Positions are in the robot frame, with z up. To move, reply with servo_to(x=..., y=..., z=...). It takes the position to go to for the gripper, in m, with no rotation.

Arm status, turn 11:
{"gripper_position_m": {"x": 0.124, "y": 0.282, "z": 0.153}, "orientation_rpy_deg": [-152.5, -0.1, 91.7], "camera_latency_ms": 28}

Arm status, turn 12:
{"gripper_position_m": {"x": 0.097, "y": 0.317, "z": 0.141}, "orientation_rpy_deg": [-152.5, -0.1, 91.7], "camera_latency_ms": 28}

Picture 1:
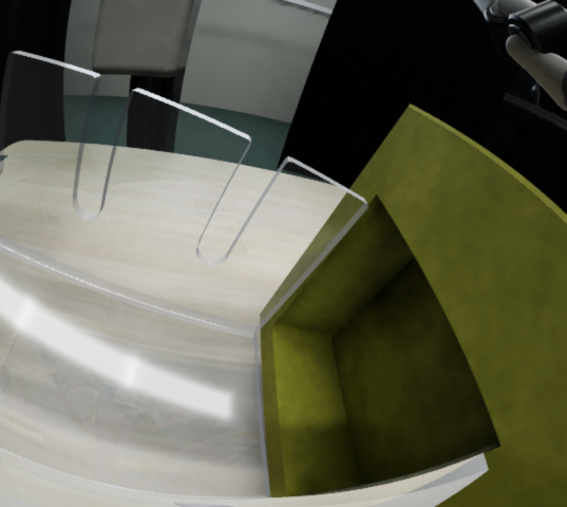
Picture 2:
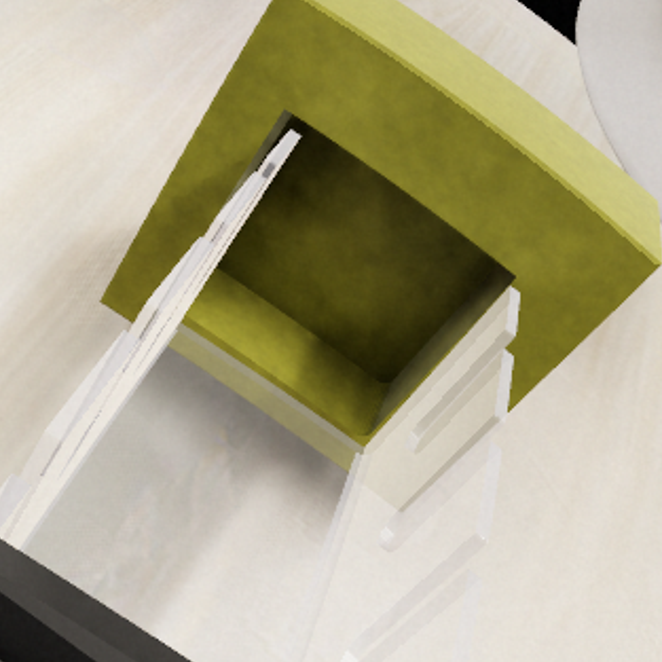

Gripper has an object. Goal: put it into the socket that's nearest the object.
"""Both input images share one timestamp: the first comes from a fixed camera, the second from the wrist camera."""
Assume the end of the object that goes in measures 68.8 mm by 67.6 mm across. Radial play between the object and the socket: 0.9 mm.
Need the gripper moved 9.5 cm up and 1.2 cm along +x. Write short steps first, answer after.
Now at {"x": 0.097, "y": 0.317, "z": 0.141}
Move by {"x": 0.012, "y": 0.000, "z": 0.095}
x: 0.097 + 0.012 = 0.109
y: 0.317 + 0.000 = 0.317
z: 0.141 + 0.095 = 0.236
Answer: servo_to(x=0.109, y=0.317, z=0.236)

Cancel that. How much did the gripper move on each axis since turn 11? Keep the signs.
{"x": -0.027, "y": 0.035, "z": -0.012}

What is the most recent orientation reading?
[-152.5, -0.1, 91.7]
